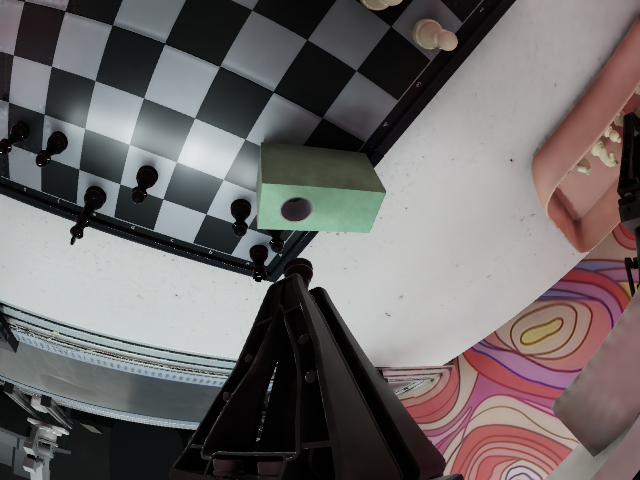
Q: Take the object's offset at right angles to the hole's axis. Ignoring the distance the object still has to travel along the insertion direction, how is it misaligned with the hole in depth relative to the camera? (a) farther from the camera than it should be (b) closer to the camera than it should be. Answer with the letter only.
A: a

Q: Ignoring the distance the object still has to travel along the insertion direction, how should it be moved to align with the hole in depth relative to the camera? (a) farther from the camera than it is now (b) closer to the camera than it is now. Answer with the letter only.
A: b

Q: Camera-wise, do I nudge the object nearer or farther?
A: nearer

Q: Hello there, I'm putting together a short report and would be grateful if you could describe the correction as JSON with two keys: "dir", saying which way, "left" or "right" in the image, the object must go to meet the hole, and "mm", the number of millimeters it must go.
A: {"dir": "right", "mm": 3.3}

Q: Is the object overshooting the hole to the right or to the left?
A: left
